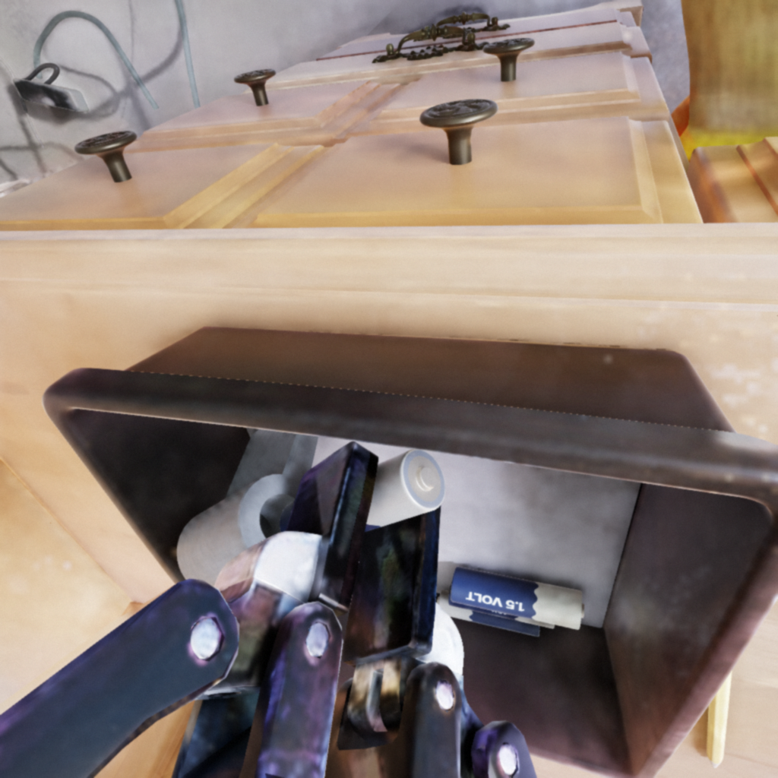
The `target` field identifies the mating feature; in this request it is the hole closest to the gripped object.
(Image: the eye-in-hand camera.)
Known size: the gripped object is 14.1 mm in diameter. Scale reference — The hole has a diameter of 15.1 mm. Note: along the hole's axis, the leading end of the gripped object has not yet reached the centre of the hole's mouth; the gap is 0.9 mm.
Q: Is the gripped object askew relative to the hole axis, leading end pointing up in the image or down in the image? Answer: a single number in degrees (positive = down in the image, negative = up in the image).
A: -1.4
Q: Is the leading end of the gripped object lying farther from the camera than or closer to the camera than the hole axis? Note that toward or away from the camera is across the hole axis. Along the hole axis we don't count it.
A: Farther
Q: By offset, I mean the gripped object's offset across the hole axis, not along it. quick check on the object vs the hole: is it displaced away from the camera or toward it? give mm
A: away from the camera, 3.9 mm
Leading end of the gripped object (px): (300, 525)
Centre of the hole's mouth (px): (283, 520)
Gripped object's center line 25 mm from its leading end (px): (355, 504)
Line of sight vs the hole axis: 33.7°
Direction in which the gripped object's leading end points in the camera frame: [-0.67, 0.38, 0.64]
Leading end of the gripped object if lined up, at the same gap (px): (285, 519)
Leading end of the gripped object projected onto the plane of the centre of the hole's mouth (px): (298, 526)
